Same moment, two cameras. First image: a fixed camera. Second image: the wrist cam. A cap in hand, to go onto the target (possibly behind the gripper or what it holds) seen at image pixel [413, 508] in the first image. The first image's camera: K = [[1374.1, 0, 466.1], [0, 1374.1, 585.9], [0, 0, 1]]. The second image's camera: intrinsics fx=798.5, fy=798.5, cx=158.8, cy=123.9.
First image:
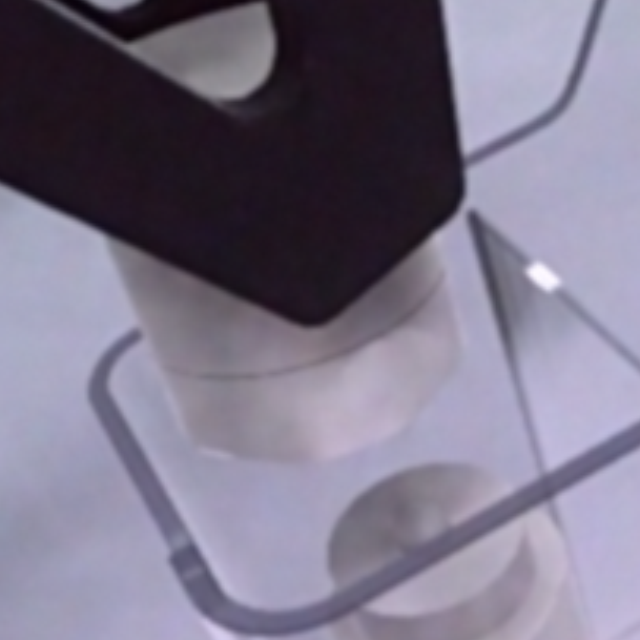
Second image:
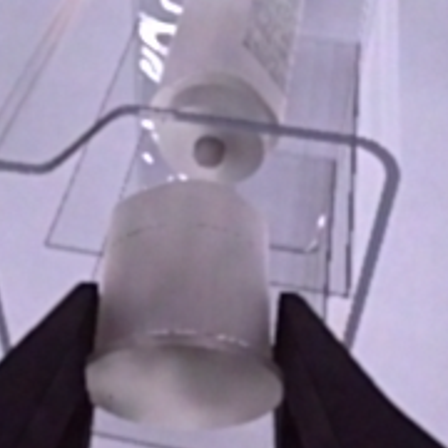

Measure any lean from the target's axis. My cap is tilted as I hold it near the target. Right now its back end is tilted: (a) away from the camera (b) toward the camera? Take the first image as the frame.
a
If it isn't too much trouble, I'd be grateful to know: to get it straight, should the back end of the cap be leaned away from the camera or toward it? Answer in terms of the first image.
Toward
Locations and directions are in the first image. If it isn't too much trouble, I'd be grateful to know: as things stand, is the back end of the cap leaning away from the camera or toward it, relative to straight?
Away
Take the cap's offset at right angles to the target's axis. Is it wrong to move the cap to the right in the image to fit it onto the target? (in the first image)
No
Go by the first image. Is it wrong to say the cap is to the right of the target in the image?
Yes
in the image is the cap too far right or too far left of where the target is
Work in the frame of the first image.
too far left
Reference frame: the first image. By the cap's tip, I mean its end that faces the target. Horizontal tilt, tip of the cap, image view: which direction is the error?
Left
